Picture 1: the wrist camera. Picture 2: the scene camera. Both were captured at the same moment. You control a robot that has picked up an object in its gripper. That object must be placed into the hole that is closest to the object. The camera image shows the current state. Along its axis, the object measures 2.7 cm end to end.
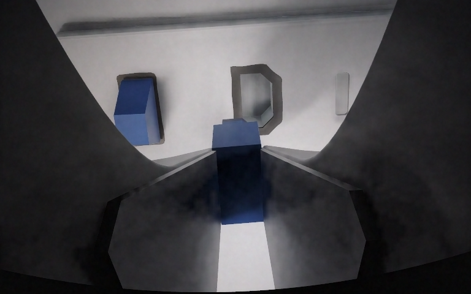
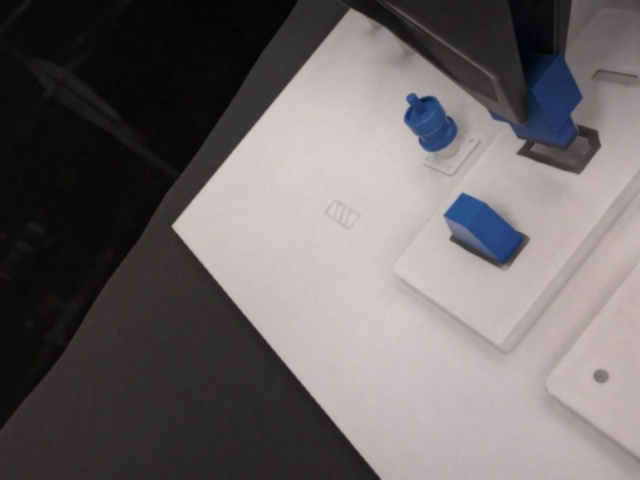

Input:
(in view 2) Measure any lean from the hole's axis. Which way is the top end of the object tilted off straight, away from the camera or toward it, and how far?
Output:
Away from the camera, 2 degrees
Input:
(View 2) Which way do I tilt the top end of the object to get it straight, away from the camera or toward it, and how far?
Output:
Toward the camera, 2 degrees
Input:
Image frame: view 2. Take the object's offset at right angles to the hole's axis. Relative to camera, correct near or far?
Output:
Far
